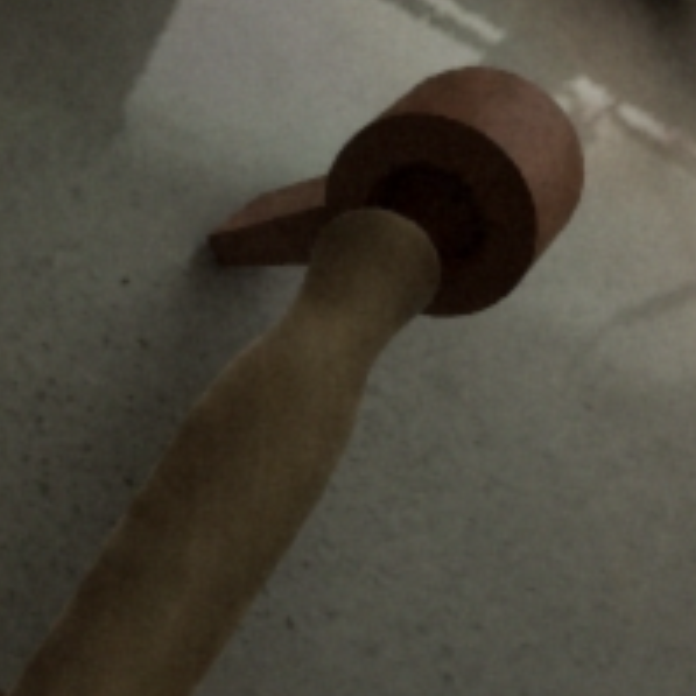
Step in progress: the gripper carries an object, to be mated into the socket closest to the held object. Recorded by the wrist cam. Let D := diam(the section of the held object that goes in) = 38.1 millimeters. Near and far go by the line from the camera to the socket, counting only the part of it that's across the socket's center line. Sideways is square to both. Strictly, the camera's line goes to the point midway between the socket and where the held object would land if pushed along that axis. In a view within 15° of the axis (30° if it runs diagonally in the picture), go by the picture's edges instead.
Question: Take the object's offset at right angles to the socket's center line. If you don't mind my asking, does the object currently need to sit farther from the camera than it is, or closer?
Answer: closer

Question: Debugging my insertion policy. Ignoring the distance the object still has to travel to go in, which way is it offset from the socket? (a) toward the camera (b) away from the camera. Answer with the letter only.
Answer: b

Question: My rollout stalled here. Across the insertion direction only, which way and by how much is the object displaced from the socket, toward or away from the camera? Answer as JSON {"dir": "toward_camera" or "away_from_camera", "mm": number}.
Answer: {"dir": "away_from_camera", "mm": 2.1}

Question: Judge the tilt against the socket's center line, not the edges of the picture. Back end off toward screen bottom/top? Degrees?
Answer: Toward screen bottom, 9°
